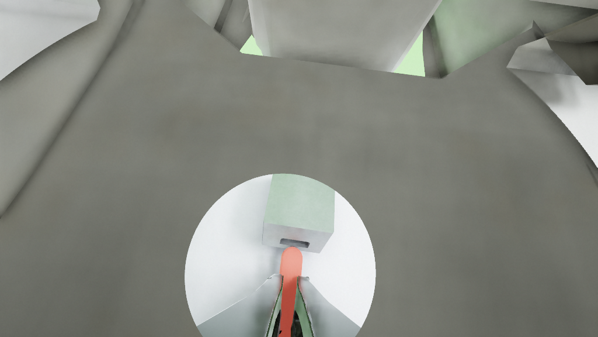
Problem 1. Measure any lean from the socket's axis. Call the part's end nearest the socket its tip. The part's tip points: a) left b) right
a
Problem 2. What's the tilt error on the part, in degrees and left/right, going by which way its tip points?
2° left
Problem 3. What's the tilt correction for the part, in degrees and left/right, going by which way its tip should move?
2° right
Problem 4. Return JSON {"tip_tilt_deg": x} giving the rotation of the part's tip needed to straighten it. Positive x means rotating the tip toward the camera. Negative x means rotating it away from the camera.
{"tip_tilt_deg": -11}
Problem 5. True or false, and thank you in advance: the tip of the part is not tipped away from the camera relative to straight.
True
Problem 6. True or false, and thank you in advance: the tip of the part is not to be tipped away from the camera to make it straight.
False
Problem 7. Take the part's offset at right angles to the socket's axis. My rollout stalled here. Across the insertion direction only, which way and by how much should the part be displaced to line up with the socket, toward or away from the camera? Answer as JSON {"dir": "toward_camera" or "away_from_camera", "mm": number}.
{"dir": "toward_camera", "mm": 3.3}
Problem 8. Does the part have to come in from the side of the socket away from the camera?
Yes
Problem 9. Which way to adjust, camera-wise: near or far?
Near.
